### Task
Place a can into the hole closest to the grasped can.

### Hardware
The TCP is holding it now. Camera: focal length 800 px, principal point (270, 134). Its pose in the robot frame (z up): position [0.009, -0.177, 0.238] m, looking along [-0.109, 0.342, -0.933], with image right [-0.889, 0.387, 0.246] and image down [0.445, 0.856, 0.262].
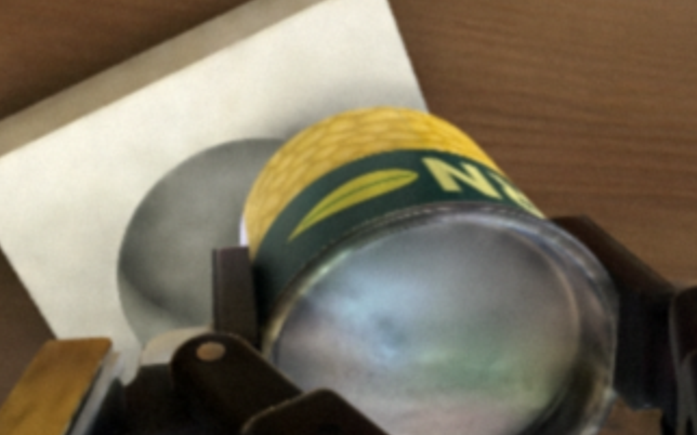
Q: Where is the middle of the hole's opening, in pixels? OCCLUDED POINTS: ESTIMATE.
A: (252, 266)
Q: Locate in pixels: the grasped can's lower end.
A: (373, 232)
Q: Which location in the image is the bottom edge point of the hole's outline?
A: (253, 384)
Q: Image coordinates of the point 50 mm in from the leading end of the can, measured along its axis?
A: (432, 359)
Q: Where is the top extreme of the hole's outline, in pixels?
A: (252, 138)
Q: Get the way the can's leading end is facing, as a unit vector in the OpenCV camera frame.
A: [-0.09, -0.34, 0.94]
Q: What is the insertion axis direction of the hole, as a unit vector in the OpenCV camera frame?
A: [-0.25, -0.26, 0.93]
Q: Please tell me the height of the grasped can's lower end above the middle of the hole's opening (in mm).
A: 6 mm
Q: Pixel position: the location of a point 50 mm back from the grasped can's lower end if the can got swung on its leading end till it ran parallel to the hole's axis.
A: (475, 337)
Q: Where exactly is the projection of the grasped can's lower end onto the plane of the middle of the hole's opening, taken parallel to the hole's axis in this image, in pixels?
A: (363, 222)
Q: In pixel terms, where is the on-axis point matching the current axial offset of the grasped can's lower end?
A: (259, 277)
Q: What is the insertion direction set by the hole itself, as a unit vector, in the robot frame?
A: [0.00, 0.00, -1.00]
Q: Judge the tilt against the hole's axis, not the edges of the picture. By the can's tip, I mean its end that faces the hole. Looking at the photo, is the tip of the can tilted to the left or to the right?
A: To the right.
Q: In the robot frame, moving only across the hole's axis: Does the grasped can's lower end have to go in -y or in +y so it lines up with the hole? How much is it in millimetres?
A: -y, 3 mm
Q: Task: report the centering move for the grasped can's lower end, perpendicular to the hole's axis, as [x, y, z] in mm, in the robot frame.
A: [28.9, -3.3, 0.0]
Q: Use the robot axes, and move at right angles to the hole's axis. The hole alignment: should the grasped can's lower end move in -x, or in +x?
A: +x
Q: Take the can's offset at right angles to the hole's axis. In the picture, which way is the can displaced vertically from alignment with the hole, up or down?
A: Up
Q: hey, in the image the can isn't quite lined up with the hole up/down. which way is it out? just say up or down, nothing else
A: up
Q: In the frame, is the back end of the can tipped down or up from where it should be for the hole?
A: down
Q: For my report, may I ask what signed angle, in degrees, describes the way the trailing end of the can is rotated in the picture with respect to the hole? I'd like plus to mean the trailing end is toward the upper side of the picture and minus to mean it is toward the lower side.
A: -4°
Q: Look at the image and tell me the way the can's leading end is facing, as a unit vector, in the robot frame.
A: [-0.17, -0.01, -0.98]
